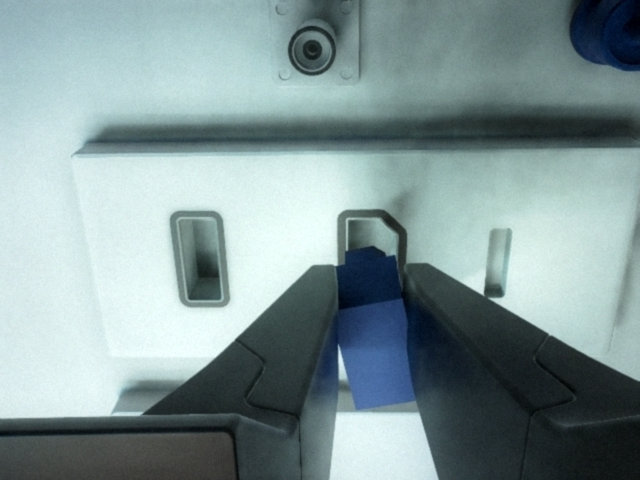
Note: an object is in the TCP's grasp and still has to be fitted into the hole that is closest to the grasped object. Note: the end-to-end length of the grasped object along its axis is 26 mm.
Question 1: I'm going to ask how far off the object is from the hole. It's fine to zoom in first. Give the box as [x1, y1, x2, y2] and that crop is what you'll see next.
[270, 180, 490, 400]
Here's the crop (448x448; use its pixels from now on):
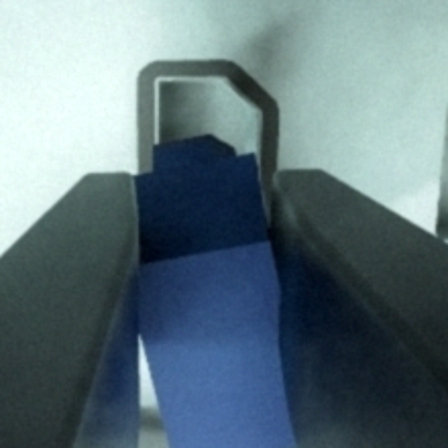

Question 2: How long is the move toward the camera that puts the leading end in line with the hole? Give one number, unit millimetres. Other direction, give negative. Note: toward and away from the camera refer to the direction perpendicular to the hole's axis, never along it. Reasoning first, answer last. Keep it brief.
Leading end at (207, 208), hole at (207, 162)
Gap along the axis ≈ 5.5 mm
Pushed straight in, it lands at (205, 184)
Its miss has a component of 21.7 px away from the camera
Scale that way ≈ 8.46 px/mm
Offset = 21.7 / 8.46 = 2.6 mm
Final answer: 2.6

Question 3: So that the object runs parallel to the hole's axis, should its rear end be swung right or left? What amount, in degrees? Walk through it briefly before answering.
Leading end at (207, 208)
20 mm back along its center line: (216, 318)
If it were straight, that would be at (219, 315)
The difference has a component of 2.5 px left
At about 11.4 px/mm, that's 2.5 / 11.4 = 0.2 mm
Its rear end leans asin(0.2 / 20) = 1° that way, so its leading end points right
Final answer: Right, 1°

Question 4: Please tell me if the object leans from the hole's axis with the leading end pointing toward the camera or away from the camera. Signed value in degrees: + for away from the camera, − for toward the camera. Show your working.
Leading end at (207, 208)
20 mm back along its center line: (216, 318)
If it were straight, that would be at (219, 315)
The difference has a component of 3.1 px away from the camera
At about 9.66 px/mm, that's 3.1 / 9.66 = 0.3 mm
Its rear end leans asin(0.3 / 20) = 1° that way, so its leading end points toward the camera
Final answer: -1

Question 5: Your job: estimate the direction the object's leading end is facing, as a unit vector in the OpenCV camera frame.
[0.04, -0.42, 0.91]
